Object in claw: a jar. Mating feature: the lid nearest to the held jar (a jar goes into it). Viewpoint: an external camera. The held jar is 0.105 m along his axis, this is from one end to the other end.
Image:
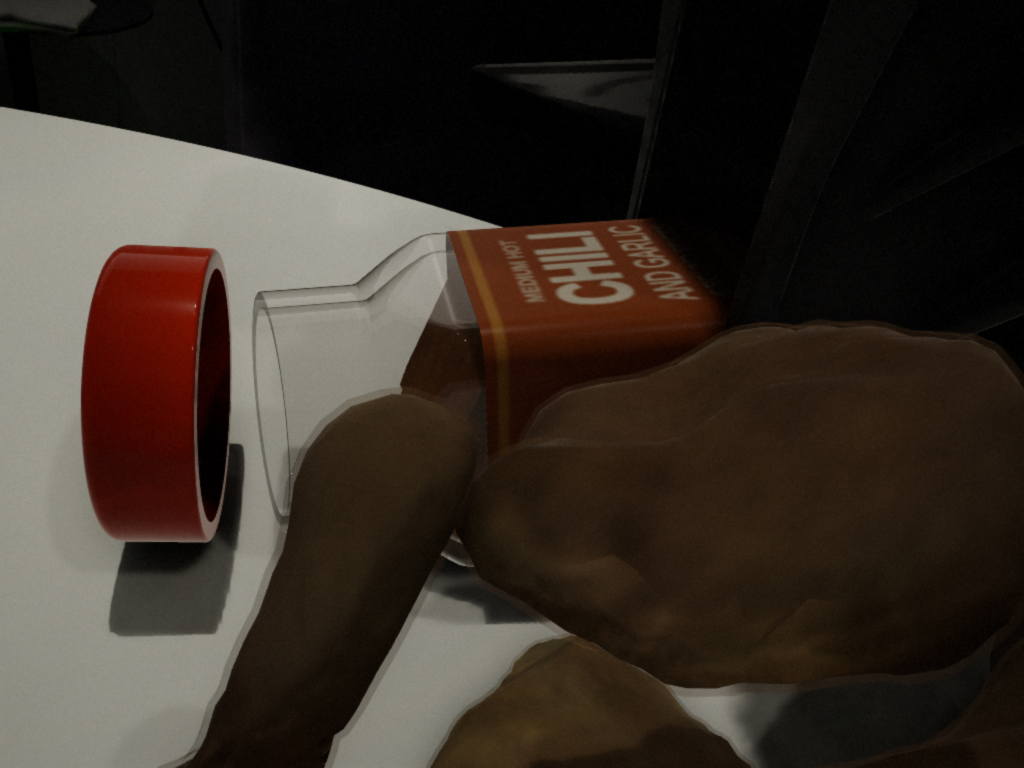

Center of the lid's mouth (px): (214, 394)
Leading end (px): (271, 411)
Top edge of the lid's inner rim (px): (218, 268)
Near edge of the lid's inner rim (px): (196, 392)
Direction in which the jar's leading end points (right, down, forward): [-0.98, 0.10, -0.16]
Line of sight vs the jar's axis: 83.5 deg
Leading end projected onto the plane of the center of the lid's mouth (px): (216, 410)
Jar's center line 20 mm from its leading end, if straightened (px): (398, 414)

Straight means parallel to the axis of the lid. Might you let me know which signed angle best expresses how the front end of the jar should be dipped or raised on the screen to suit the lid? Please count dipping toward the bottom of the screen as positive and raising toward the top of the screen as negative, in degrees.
-7.1°

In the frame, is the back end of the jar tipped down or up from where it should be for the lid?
up

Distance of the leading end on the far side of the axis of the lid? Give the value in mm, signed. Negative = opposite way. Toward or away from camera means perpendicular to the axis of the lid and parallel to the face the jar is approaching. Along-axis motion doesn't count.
+3

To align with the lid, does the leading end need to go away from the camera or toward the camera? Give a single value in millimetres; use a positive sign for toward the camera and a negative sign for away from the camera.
+3

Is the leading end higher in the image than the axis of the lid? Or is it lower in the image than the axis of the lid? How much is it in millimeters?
Lower, 2 mm

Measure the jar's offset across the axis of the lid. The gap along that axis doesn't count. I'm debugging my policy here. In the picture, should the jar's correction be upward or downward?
Upward

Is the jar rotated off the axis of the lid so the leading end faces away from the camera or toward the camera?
Away

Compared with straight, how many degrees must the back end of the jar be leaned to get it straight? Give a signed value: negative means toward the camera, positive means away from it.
+3.2°
